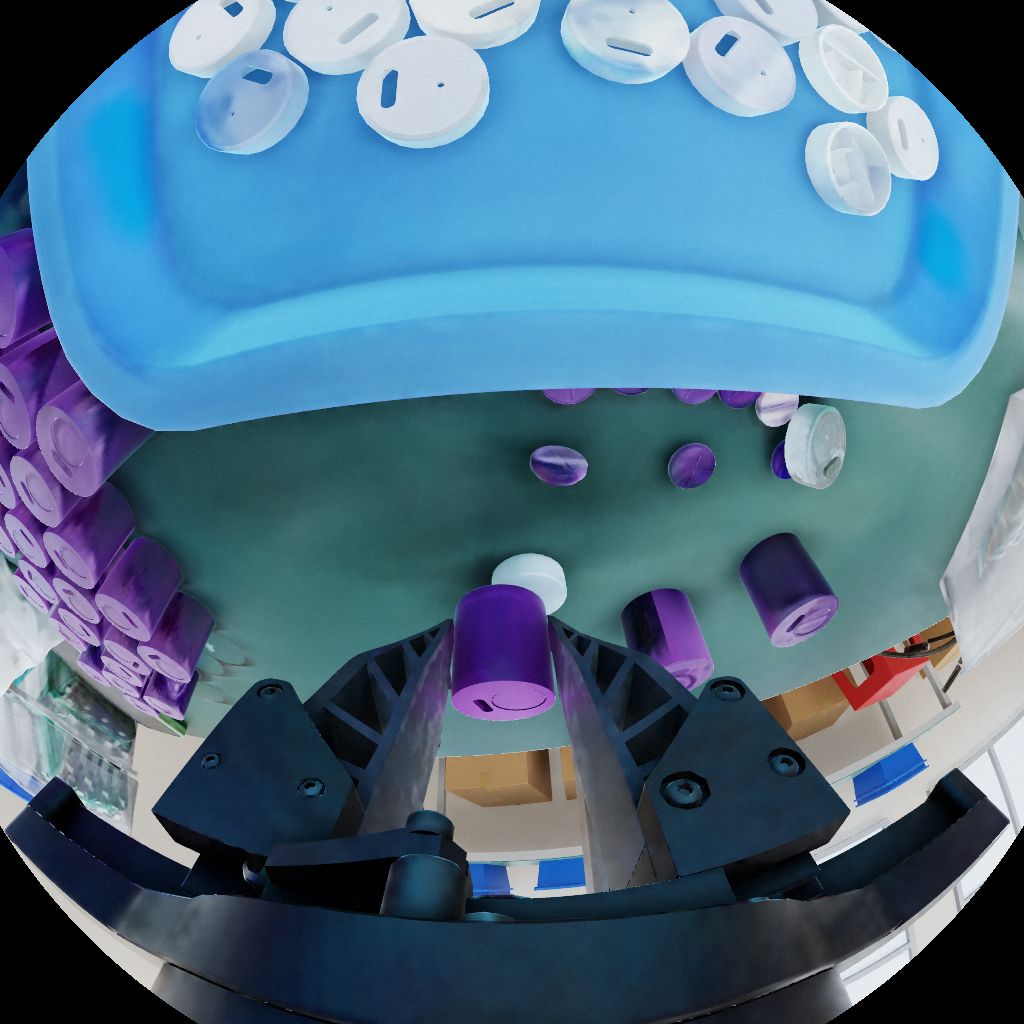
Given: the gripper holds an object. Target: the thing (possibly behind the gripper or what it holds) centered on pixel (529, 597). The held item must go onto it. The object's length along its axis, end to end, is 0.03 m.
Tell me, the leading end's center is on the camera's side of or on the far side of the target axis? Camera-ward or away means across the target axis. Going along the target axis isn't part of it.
far side
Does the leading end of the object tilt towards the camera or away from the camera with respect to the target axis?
towards
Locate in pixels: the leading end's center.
(500, 612)
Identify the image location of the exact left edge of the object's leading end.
(455, 613)
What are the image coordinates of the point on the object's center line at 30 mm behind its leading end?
(503, 702)
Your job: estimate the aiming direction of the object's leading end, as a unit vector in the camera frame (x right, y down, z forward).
[-0.04, -0.65, 0.76]
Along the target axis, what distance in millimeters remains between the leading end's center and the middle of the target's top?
3.1 mm
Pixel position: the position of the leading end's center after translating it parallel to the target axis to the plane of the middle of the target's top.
(500, 604)
